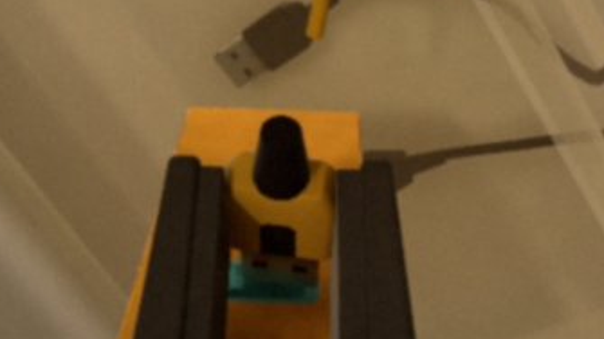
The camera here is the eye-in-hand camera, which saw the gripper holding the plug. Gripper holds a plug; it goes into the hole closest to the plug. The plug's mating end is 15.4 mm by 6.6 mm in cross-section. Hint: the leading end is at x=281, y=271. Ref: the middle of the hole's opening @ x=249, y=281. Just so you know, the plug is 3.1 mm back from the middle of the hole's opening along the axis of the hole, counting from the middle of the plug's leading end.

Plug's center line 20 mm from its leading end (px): x=281, y=208
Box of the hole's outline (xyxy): [189, 263, 306, 299]
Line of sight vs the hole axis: 55 degrees
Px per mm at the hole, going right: 6.3
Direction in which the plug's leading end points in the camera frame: [-0.03, 0.50, 0.86]
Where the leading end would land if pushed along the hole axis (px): x=281, y=287
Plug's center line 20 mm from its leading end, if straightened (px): x=283, y=158
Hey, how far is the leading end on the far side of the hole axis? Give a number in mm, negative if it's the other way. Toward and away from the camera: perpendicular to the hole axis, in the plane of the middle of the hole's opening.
-2
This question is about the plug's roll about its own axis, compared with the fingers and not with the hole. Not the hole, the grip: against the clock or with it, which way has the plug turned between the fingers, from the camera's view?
with
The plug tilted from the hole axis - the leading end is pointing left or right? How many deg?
1 degree right
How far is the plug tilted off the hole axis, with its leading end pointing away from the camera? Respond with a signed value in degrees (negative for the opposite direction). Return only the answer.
30
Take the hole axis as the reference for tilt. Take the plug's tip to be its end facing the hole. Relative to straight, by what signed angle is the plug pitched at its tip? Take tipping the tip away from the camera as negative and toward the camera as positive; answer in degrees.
-30°
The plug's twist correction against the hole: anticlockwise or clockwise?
The twist correction is anticlockwise.
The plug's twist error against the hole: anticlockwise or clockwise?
The twist error is clockwise.
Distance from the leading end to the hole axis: 5 mm
